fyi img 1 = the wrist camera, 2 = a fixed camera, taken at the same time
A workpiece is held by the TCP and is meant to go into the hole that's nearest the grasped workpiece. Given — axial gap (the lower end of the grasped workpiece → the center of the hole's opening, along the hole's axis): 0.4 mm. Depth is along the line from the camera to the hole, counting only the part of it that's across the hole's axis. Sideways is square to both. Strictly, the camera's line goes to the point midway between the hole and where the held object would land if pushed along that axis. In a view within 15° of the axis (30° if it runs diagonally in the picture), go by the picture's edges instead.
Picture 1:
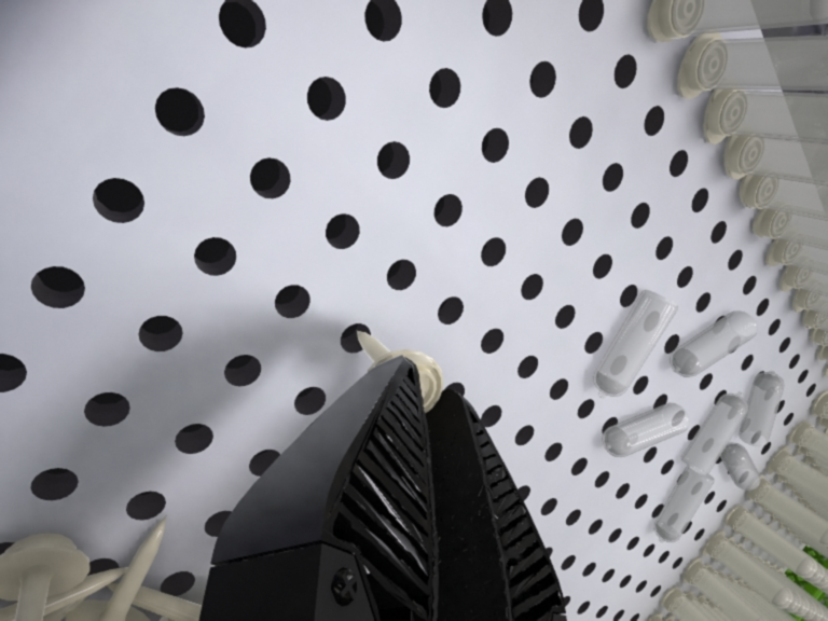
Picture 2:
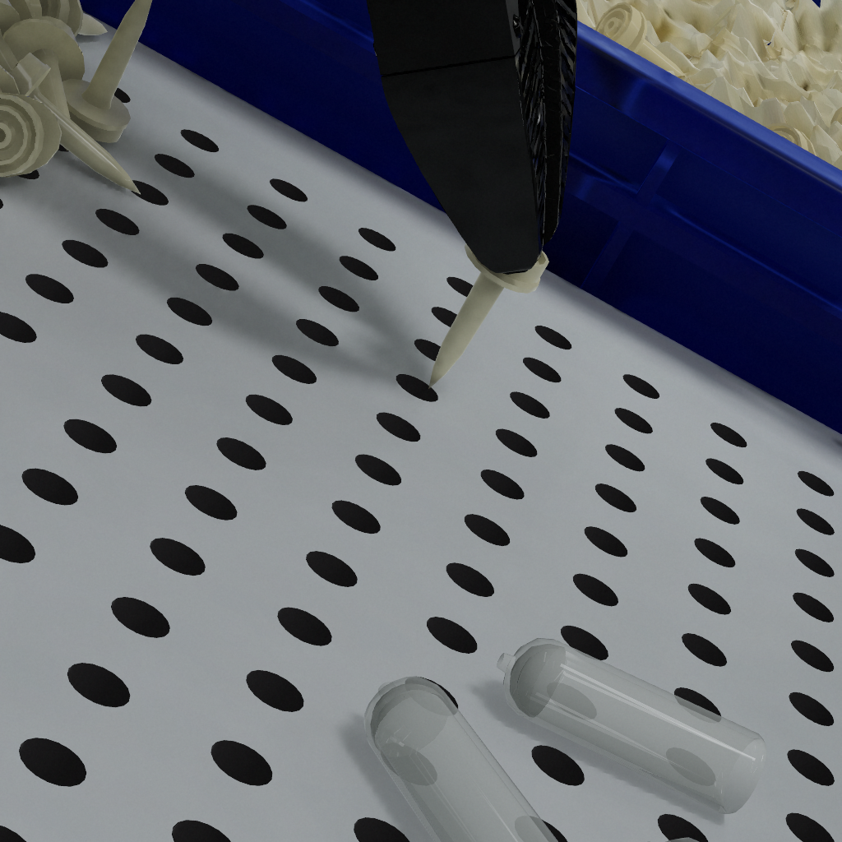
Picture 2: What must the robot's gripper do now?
Move the workpiece 2 mm left. Then guide it straight in.
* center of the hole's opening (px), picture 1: x=355, y=338
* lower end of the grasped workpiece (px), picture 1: x=356, y=330
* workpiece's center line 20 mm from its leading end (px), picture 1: x=384, y=359
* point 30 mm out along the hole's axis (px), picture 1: x=397, y=385
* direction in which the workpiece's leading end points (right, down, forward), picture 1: [-0.47, -0.37, 0.80]
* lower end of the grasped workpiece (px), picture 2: x=428, y=389
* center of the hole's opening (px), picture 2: x=417, y=387
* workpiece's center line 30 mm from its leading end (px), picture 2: x=495, y=275
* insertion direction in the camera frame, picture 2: [-0.46, 0.81, 0.37]
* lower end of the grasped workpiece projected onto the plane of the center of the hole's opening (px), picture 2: x=427, y=390
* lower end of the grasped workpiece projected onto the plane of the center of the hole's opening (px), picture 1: x=356, y=330

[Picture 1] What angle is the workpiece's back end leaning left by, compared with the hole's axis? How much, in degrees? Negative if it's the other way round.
-0.8
